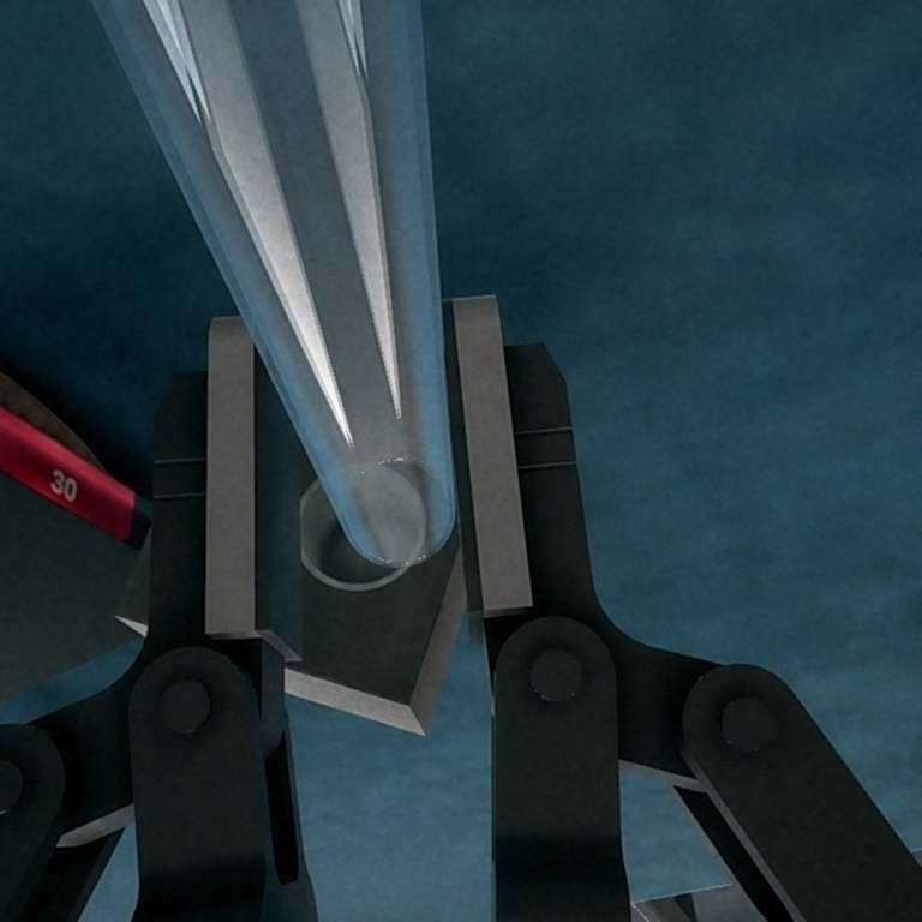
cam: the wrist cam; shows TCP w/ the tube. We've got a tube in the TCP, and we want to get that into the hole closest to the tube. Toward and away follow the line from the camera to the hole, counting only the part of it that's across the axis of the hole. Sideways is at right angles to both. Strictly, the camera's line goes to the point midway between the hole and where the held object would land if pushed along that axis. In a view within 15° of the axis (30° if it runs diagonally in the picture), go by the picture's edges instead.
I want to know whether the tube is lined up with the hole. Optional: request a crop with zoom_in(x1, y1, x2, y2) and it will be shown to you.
zoom_in(180, 290, 620, 730)
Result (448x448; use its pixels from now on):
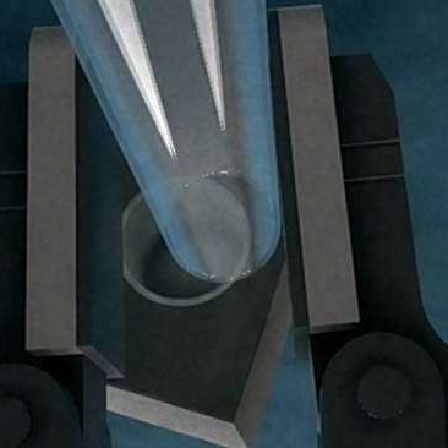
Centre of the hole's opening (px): [182, 239]
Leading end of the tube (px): [222, 226]
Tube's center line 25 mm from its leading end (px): [211, 182]
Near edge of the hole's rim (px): [202, 295]
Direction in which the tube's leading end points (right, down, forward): [0.01, 0.30, 0.95]
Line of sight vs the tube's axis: 15.5°
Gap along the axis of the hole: 1.7 mm
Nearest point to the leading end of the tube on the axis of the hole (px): [181, 236]
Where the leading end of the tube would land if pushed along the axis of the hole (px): [223, 229]
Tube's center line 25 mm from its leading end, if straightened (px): [207, 173]
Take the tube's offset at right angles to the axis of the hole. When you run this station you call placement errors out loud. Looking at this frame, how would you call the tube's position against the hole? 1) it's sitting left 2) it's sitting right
2
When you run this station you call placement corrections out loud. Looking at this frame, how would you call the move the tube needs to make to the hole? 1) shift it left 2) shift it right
1
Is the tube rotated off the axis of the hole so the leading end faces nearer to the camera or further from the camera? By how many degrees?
3.7° further
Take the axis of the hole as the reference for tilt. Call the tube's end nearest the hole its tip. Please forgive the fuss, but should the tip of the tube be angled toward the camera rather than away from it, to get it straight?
Yes
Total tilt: 3.7°
